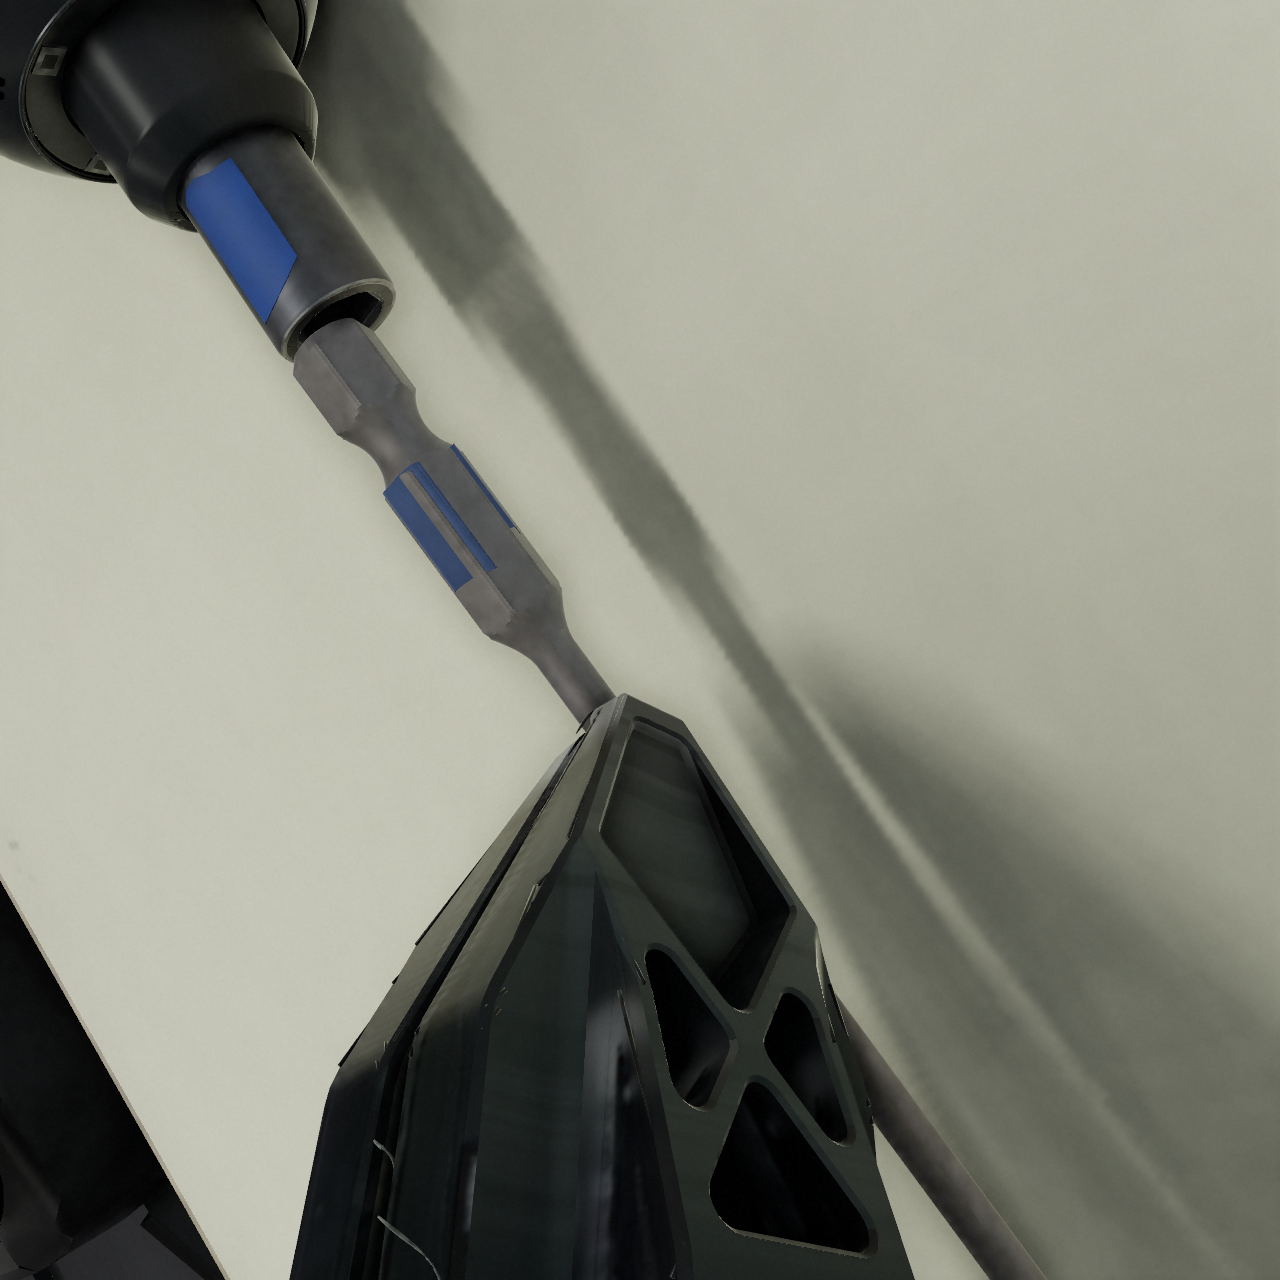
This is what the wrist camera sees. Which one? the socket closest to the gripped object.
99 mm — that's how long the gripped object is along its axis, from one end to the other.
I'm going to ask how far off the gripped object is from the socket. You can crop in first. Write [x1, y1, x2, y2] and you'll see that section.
[150, 200, 640, 690]
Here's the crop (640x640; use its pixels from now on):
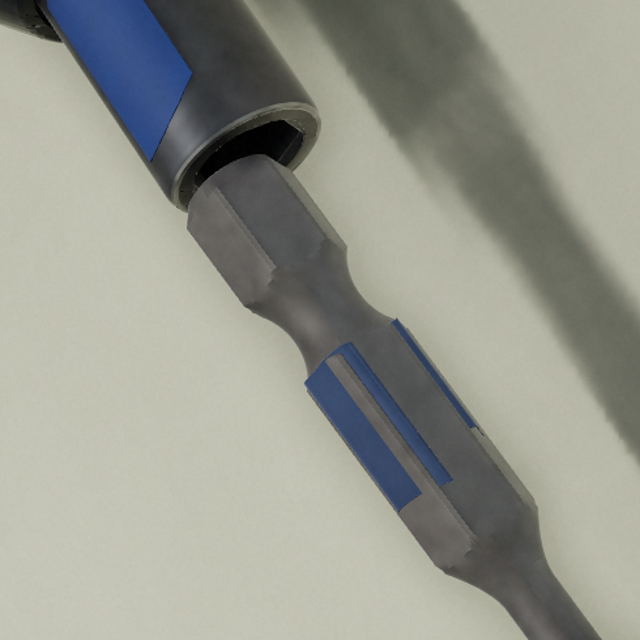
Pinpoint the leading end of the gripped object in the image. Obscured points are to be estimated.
(228, 183)
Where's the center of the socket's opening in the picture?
(249, 161)
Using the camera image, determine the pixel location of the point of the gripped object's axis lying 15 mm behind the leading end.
(381, 391)
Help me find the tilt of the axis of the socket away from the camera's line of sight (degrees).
66
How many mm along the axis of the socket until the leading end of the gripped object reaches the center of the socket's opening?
1.1 mm
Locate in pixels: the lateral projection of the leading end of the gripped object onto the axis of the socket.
(260, 177)
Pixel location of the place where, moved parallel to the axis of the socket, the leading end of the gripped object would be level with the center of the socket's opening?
(217, 168)
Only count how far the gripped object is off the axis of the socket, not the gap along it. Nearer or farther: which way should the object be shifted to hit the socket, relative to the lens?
Farther
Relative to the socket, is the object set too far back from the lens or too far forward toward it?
Too far forward toward the lens, 1.6 mm.
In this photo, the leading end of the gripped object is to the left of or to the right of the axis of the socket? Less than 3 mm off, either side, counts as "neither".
neither
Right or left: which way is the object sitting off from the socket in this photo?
left
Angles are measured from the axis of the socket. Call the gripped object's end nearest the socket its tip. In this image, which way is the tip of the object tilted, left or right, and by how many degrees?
Left, 2 degrees
